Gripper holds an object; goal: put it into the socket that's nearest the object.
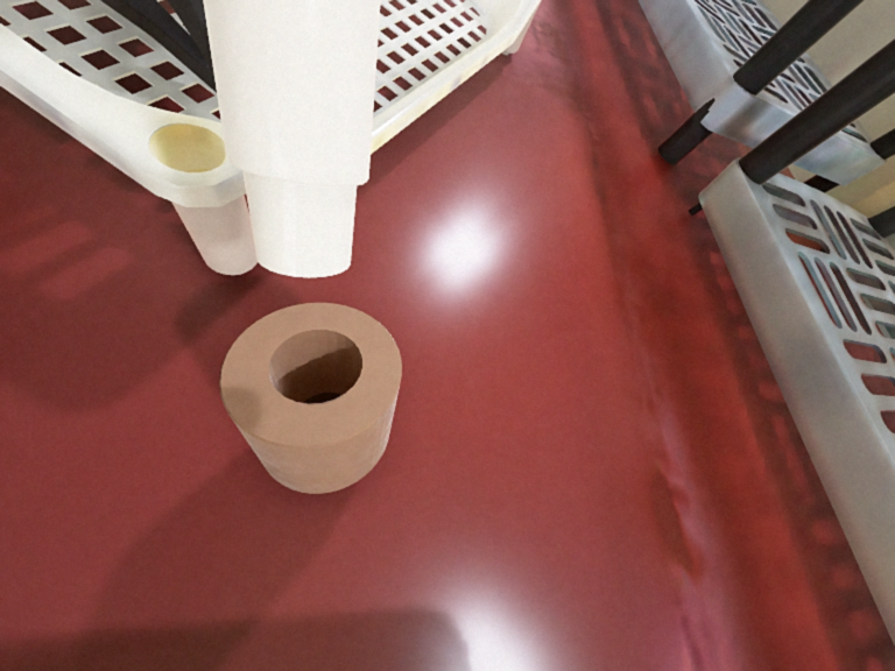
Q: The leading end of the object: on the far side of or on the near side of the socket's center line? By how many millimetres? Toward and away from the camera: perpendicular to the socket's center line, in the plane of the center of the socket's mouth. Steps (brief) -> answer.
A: Leading end at (305, 258), socket at (317, 363)
Gap along the axis ≈ 29.2 mm
Pushed straight in, it lands at (319, 354)
Its miss has a component of 8.7 px to the far side
Scale that way ≈ 3.52 px/mm
Offset = 8.7 / 3.52 = 2.5 mm
So: Far side, 2.5 mm

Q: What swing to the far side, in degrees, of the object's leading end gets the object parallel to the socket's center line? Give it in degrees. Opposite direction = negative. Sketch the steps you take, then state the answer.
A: If it were straight, the object would be seen about 50° from end-on
It's seen about 67° from end-on
Its back end leans 67 - 50 = 17° to the far side, so its leading end points to the near side
So: +17

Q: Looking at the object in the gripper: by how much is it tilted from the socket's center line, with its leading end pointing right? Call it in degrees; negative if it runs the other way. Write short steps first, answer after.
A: Leading end at (305, 258)
20 mm back along its center line: (301, 123)
If it were straight, that would be at (288, 134)
The difference has a component of 15.9 px right
At about 8.24 px/mm, that's 15.9 / 8.24 = 1.9 mm
Its back end leans asin(1.9 / 20) = 5° that way, so its leading end points left
So: -5

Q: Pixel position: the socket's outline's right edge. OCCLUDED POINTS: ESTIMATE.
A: (362, 356)

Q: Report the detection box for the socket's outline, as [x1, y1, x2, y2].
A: [268, 329, 362, 403]

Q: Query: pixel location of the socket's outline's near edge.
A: (323, 402)

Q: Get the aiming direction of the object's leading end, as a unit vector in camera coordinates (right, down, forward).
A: [-0.19, 0.82, 0.54]

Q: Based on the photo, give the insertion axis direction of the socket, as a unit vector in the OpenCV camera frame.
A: [-0.21, 0.61, 0.77]

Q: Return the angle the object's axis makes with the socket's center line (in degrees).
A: 18°
